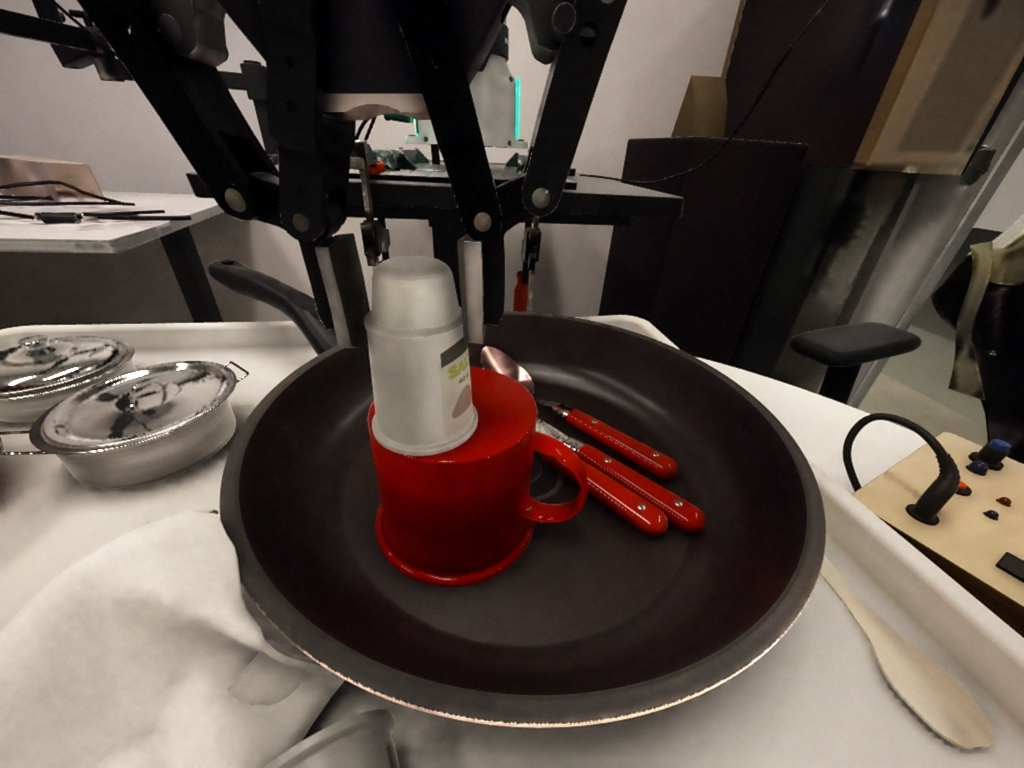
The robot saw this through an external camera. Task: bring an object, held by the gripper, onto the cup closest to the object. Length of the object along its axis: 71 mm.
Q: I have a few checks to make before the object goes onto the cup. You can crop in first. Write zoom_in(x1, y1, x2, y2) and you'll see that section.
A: zoom_in(170, 190, 550, 570)
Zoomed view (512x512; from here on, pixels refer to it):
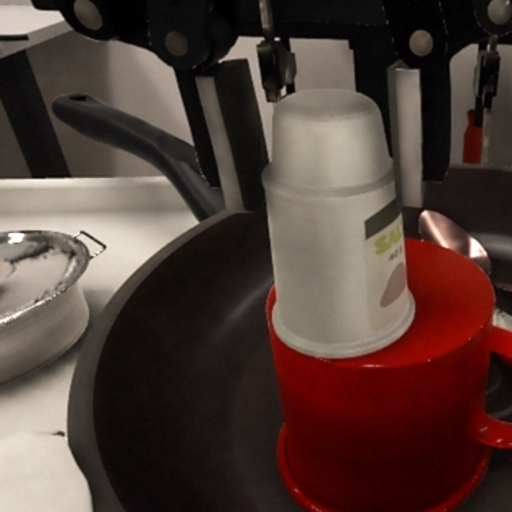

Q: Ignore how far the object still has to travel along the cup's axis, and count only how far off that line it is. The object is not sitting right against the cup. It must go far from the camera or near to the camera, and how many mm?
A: Far from the camera, by 12 mm.

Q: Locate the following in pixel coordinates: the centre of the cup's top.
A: [383, 290]

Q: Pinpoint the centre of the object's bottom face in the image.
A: [345, 311]

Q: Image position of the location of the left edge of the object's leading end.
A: [273, 317]

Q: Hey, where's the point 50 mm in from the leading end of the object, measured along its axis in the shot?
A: [332, 173]

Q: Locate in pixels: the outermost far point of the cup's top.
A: [377, 236]

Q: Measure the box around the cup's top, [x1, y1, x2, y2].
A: [265, 236, 495, 368]

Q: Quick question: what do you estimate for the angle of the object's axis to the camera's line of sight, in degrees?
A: 53°

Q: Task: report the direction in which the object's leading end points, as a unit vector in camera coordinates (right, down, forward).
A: [-0.04, 0.85, 0.53]

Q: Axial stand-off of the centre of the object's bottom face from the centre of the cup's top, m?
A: 0.000 m

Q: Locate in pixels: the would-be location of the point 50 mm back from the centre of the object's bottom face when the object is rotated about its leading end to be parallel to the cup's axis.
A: [333, 172]

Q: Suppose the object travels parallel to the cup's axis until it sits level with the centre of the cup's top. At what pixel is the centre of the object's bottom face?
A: [345, 312]

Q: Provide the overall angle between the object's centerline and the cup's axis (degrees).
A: 1°
